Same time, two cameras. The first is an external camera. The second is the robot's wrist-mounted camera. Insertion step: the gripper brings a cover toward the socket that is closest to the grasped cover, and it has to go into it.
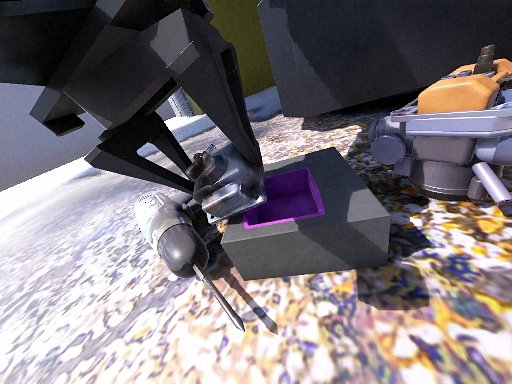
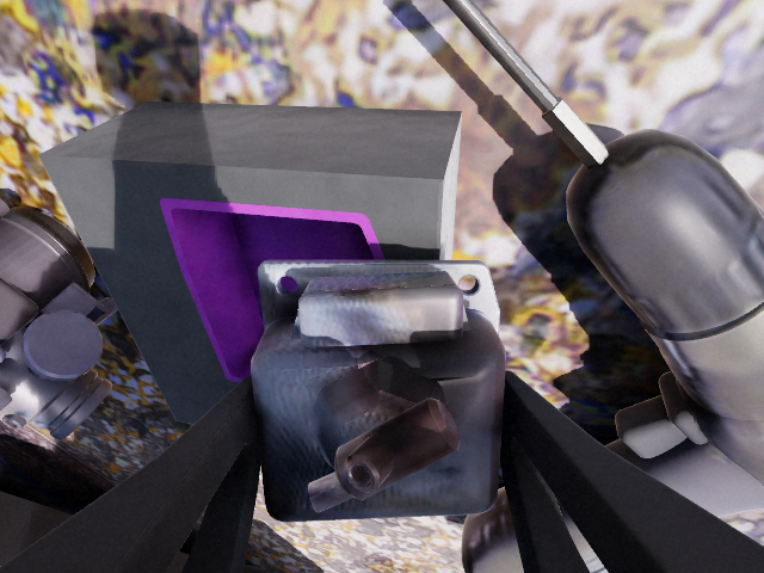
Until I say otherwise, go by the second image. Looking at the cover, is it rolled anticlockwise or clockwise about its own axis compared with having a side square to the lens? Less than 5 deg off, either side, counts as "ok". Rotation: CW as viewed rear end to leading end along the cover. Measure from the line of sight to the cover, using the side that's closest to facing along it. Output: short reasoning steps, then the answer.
Across its leading end, its midline runs from [267, 386] to [496, 385]
Square to the camera, that would run from [268, 389] to [496, 382]
So it's rolled about 2° clockwise
Answer: ok
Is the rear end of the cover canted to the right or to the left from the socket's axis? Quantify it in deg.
4 deg right
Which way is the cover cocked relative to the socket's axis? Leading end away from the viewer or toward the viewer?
away
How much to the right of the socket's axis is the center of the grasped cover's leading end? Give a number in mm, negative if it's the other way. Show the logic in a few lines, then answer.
Leading end at [382, 385], socket at [290, 315]
Gap along the axis ≈ 20.2 mm
Pushed straight in, it lands at [397, 332]
Its miss has a component of 105.5 px to the right
Scale that way ≈ 3.35 px/mm
Offset = 105.5 / 3.35 = 31.5 mm
Answer: 31.5
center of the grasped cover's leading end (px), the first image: [235, 182]
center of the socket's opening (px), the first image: [278, 193]
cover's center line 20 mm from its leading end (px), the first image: [220, 170]
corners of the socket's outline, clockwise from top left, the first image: [251, 182], [307, 167], [323, 212], [240, 227]
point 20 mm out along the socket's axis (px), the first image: [272, 174]
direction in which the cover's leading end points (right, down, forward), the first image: [0.54, 0.47, 0.70]
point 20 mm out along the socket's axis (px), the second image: [262, 363]
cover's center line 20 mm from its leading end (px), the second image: [383, 431]
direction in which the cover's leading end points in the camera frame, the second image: [-0.01, -0.28, 0.96]
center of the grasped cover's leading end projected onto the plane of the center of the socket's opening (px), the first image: [243, 200]
